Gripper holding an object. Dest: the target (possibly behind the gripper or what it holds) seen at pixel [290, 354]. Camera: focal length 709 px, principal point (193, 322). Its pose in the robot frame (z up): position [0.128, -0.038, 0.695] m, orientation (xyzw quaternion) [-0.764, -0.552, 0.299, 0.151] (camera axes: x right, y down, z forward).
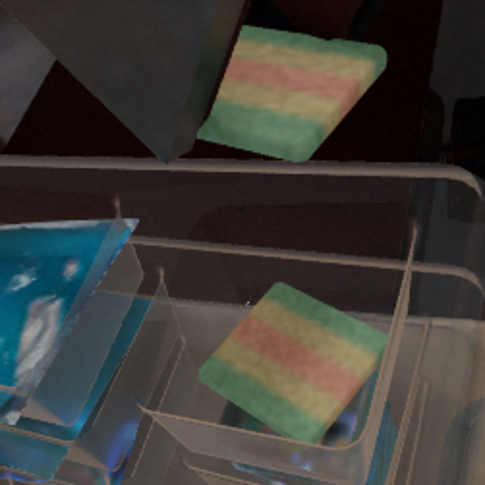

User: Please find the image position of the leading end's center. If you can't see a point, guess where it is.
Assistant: (261, 97)

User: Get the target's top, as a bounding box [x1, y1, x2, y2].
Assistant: [192, 277, 394, 446]

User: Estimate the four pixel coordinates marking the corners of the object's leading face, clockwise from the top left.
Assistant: (132, 125), (227, 42), (388, 69), (305, 167)

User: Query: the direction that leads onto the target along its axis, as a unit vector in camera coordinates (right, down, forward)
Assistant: [0.29, 0.56, 0.78]

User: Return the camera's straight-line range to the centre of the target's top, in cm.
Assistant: 10.6 cm

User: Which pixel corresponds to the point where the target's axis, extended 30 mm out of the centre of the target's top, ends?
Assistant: (242, 217)

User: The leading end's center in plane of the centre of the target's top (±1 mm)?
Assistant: no

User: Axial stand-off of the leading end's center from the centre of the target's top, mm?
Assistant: 38 mm

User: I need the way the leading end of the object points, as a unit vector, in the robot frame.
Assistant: [0.09, -0.18, -0.98]

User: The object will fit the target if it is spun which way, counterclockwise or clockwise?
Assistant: clockwise

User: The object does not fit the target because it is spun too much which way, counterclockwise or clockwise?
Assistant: counterclockwise

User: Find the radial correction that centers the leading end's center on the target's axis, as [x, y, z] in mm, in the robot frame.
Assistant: [8.8, -6.5, 0.0]

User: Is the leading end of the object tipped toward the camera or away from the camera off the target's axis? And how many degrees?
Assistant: toward, 6°

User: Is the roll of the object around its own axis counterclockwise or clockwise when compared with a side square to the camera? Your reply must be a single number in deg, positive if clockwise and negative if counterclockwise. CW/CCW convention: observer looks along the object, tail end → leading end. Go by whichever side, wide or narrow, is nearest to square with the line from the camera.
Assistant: 31

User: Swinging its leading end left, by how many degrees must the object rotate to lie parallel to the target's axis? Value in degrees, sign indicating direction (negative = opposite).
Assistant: -10

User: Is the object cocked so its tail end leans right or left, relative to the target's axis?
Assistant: right

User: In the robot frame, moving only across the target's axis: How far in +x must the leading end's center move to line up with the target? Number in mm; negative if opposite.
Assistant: 9

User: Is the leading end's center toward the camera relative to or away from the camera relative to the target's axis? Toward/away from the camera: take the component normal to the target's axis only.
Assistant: away

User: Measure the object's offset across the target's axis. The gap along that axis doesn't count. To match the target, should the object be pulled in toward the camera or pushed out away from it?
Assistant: Pulled in
